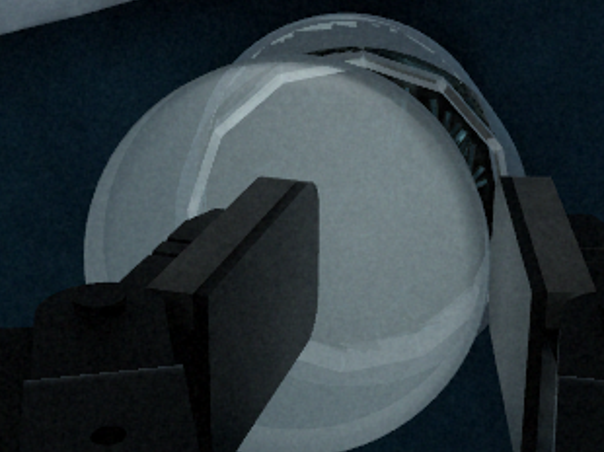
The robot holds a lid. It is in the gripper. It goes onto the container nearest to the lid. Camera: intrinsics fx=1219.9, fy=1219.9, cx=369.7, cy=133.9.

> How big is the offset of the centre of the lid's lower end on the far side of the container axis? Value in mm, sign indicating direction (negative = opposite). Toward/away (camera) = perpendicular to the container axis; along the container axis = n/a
1.6
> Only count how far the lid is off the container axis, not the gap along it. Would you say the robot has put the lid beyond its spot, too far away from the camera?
Yes
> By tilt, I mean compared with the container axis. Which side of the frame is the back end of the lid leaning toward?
Left
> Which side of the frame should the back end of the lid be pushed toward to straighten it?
Right
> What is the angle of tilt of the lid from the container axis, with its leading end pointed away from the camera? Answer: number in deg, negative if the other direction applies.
7
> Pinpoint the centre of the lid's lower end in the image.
[293, 245]
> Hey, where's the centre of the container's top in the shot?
[353, 220]
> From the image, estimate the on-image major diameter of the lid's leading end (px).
382 px
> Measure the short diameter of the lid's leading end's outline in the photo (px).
372 px
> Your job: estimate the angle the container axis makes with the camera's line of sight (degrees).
18°
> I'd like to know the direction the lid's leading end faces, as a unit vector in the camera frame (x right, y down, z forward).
[0.02, -0.12, 0.99]
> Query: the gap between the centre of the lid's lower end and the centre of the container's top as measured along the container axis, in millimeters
5.2 mm
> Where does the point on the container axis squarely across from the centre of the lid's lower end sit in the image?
[355, 231]
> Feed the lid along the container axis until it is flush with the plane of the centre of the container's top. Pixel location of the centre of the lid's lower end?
[293, 233]
